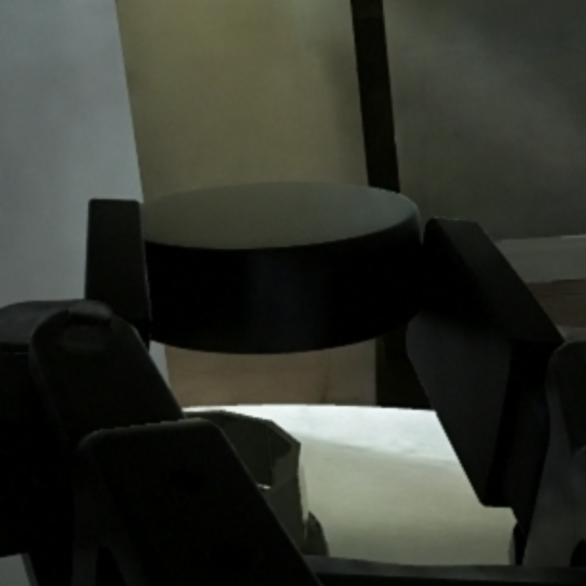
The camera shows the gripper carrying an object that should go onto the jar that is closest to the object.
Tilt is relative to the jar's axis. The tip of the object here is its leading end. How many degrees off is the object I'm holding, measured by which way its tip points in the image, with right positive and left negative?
-3.1°
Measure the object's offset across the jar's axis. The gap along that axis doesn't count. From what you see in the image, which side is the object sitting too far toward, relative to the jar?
The right
